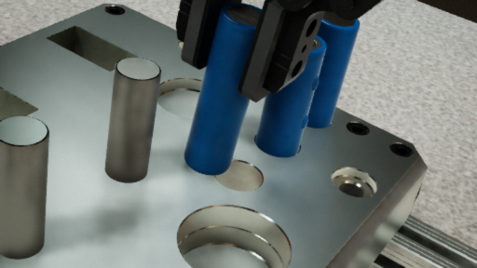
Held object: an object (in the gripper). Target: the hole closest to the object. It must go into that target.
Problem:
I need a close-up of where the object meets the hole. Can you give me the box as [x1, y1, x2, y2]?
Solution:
[70, 0, 300, 230]
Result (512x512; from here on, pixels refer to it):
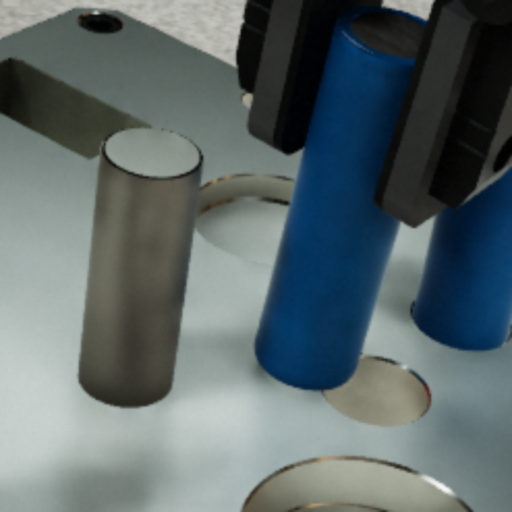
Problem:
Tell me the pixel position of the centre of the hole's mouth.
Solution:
(375, 390)
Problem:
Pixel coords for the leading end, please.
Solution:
(304, 358)
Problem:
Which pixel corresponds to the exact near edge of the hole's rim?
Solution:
(369, 423)
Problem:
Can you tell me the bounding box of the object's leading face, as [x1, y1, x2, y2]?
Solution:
[252, 325, 355, 393]
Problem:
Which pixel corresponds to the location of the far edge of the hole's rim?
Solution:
(381, 358)
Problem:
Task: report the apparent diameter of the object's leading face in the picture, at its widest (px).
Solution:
106 px
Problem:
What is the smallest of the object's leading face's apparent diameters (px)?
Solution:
64 px
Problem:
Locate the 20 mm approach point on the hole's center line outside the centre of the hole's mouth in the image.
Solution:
(397, 295)
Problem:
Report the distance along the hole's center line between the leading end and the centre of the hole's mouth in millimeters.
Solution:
2.0 mm
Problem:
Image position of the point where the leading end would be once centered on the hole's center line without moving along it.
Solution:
(377, 381)
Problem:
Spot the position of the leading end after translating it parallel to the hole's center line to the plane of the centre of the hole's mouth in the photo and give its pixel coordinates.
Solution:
(302, 367)
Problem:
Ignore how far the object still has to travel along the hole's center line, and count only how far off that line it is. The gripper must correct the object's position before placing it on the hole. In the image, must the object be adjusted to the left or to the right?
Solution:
To the right
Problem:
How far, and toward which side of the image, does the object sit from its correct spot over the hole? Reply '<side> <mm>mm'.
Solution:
left 13.0mm
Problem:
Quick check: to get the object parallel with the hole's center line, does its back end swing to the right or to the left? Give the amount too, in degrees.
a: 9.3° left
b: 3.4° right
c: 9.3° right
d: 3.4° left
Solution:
d
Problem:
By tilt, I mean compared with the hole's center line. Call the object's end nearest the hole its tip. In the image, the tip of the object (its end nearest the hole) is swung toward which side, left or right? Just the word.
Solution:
left
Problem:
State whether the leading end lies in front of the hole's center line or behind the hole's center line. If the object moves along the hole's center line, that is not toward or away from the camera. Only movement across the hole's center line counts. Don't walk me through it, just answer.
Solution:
Behind
